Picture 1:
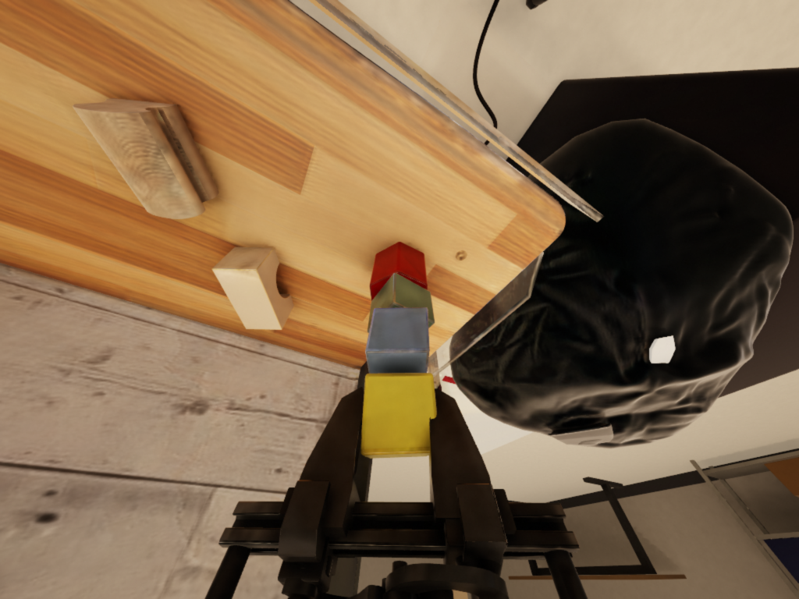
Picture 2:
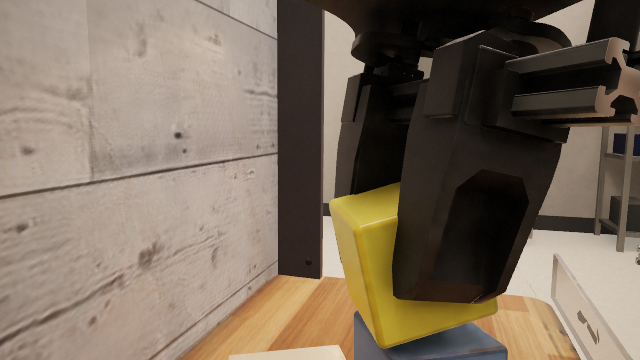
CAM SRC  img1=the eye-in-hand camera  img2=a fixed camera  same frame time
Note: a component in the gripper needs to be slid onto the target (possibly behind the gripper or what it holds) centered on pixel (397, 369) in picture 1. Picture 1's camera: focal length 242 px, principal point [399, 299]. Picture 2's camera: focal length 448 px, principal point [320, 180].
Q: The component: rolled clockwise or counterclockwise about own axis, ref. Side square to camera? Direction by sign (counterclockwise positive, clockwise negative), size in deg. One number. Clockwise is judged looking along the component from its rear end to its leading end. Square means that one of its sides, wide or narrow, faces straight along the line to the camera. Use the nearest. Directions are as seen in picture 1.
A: -4.3

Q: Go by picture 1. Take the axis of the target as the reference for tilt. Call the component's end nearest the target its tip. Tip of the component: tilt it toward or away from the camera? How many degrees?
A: Away, 13.7°

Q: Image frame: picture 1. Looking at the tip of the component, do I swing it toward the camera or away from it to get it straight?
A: Away

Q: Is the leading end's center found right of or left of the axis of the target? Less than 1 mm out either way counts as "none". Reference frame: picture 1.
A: none

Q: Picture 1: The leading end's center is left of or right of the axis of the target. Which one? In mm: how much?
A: Left, 0.2 mm

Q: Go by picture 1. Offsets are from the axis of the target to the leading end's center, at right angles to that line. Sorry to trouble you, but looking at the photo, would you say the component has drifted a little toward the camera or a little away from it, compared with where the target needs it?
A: away

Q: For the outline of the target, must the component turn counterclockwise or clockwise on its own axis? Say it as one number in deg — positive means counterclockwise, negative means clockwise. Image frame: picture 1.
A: 4.6
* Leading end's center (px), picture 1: [397, 382]
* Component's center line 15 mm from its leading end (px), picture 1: [398, 417]
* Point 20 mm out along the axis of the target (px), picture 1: [397, 410]
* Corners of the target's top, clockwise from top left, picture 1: [364, 351], [430, 350], [426, 384], [370, 385]
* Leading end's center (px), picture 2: [417, 305]
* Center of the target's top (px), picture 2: [424, 326]
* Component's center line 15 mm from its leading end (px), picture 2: [407, 251]
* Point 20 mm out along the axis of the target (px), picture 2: [427, 250]
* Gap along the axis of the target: 5.6 mm
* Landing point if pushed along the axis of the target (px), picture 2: [416, 326]
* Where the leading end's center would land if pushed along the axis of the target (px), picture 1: [397, 371]

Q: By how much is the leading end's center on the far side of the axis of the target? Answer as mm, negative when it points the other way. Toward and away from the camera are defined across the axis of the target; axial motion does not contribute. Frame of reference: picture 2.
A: -0.7
